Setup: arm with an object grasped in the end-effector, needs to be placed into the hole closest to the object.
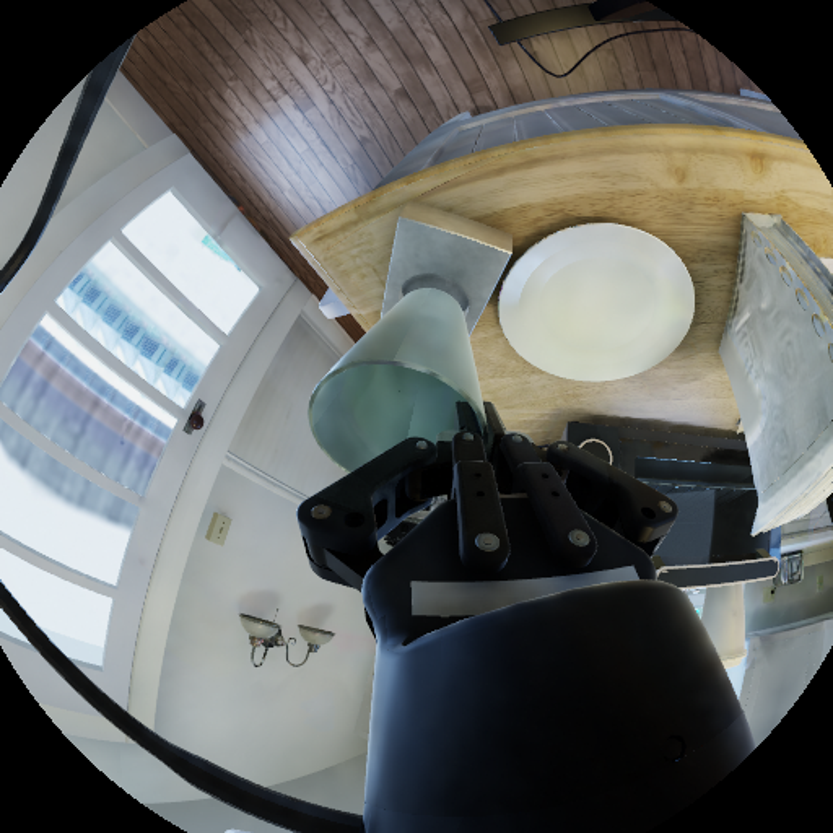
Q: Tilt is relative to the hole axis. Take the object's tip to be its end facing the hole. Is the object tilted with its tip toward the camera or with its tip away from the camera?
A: It's tilted 19° with its tip away from the camera.
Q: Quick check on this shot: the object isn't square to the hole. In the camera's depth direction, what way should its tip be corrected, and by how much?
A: Toward the camera, 19°
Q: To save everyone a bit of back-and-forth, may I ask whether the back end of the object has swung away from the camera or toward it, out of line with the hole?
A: Toward
